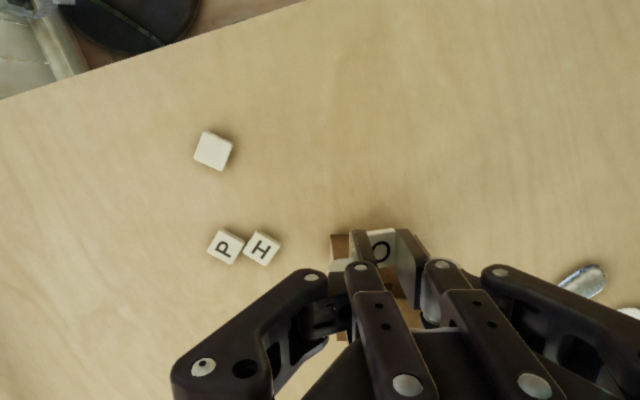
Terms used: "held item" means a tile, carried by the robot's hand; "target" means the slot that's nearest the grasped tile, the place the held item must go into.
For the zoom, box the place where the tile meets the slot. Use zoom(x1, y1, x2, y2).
zoom(320, 200, 420, 300)
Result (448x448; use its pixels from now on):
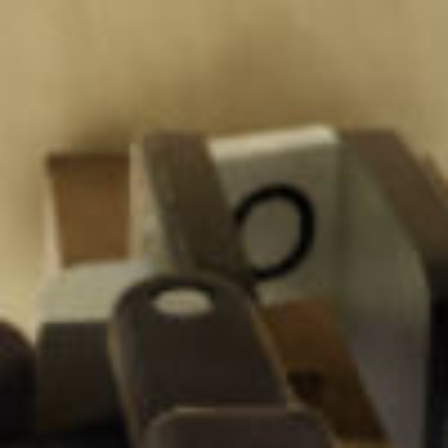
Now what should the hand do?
Roll the tile 18 degrees clockwise, as seen from its tail end. Move the tile 1 mm left and 5 mm towards the camera. Then slide it straight in.
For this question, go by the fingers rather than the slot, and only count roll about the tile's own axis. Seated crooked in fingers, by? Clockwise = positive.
-17°
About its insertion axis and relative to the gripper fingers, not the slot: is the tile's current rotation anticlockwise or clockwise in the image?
anticlockwise
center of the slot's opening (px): [237, 387]
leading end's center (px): [255, 298]
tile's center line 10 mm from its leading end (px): [259, 216]
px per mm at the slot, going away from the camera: 4.8
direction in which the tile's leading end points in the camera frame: [0.01, 0.95, 0.30]
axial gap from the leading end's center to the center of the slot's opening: 9 mm
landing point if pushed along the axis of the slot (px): [251, 367]
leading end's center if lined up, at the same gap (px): [242, 317]
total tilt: 1 degree
